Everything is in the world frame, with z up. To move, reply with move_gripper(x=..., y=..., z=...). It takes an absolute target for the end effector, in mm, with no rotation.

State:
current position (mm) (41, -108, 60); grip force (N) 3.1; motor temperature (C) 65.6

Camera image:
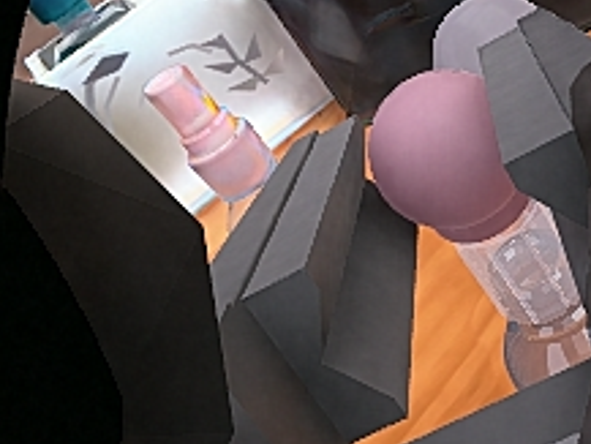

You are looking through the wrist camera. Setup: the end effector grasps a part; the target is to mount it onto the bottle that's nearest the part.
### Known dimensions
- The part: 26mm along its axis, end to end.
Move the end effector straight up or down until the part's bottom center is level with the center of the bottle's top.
move_gripper(x=41, y=-108, z=56)
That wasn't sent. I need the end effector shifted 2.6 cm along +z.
move_gripper(x=41, y=-108, z=86)
